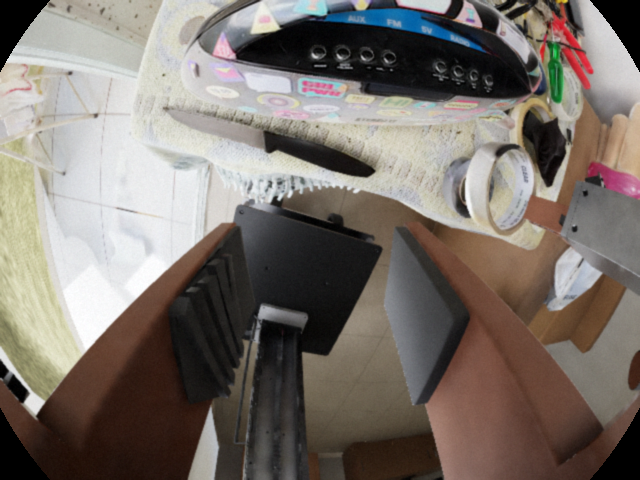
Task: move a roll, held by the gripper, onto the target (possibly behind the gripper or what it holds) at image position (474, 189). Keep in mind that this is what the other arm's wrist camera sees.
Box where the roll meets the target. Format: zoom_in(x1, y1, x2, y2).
zoom_in(400, 100, 560, 260)
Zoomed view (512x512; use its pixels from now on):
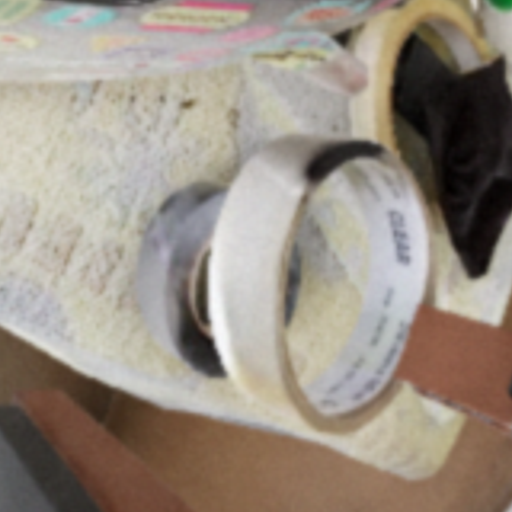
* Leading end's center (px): (302, 271)
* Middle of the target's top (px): (237, 285)
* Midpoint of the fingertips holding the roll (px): (421, 350)
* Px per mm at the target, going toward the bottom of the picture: 2.7
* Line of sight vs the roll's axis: 52 deg
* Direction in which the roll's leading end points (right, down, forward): [-0.20, -0.34, 0.92]
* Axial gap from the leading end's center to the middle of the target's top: 30.9 mm
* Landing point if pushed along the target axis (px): (247, 253)
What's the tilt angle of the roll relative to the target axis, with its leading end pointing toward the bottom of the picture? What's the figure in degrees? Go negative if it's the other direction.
4
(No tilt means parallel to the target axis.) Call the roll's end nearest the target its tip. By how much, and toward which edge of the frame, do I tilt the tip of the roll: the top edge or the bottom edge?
4° toward the top edge
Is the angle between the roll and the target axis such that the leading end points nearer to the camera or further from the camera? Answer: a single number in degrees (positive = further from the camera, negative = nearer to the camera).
-6
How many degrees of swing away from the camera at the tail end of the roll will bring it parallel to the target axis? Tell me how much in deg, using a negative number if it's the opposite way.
-6
